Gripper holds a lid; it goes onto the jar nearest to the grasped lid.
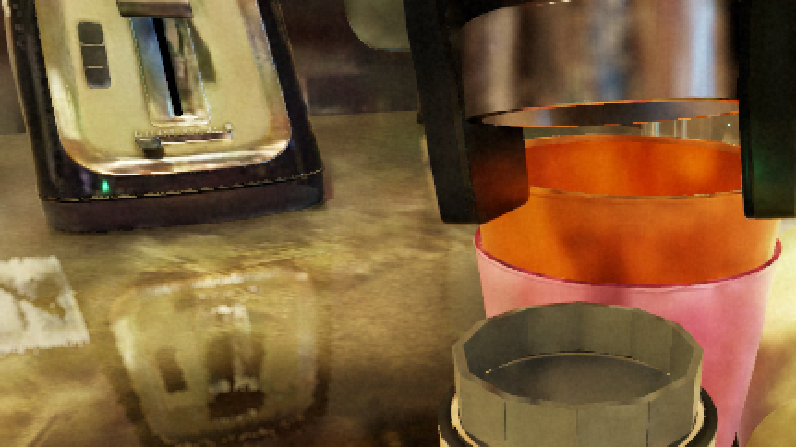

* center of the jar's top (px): x=578, y=347
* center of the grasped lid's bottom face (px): x=611, y=115
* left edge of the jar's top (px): x=453, y=344
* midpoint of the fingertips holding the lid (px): x=624, y=218
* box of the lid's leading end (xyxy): [465, 99, 758, 127]
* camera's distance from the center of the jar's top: 10.9 cm
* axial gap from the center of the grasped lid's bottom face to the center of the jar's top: 32 mm
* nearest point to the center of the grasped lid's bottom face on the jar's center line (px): x=581, y=129
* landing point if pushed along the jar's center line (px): x=606, y=312
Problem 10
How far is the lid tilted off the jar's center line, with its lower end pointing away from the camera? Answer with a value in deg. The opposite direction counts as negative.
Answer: -11.8
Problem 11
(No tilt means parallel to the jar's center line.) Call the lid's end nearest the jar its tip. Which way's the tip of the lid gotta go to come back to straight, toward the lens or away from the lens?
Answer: Away
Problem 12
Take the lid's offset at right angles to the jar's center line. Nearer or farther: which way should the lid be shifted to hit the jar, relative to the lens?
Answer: Nearer
